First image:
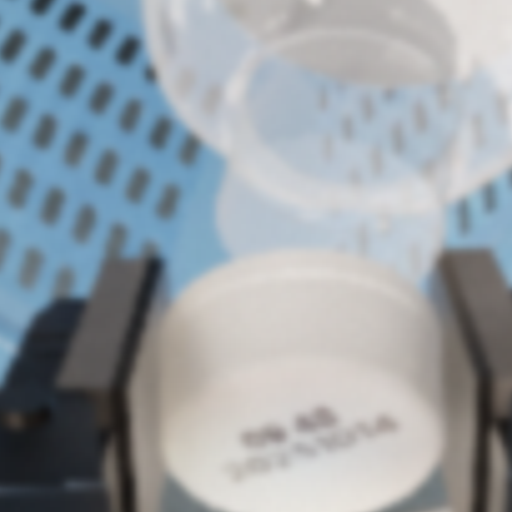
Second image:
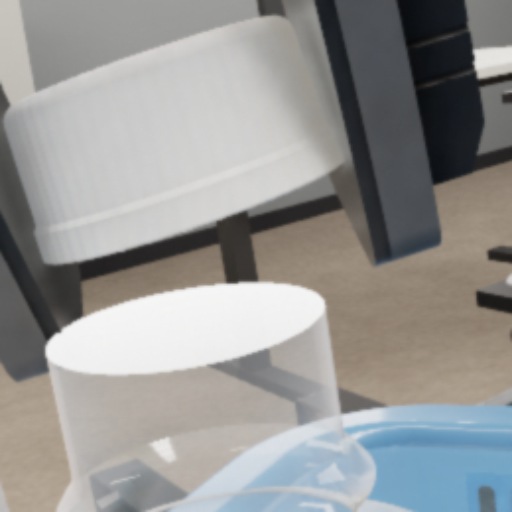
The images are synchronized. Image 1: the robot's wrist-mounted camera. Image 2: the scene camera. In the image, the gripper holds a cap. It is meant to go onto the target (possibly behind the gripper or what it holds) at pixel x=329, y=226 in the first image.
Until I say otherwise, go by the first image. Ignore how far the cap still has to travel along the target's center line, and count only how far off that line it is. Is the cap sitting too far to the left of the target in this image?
Yes
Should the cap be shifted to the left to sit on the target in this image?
No
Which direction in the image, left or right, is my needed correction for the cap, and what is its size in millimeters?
Right, 0.8 mm
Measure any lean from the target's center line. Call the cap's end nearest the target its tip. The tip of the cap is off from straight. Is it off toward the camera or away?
toward
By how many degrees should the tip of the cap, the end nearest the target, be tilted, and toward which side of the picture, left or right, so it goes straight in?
10° to the right
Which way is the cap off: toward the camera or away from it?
Away from the camera, 10.6 mm.
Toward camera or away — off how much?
10.6 mm away from the camera.
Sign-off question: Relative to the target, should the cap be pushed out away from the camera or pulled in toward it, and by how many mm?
In toward the camera, 10.6 mm
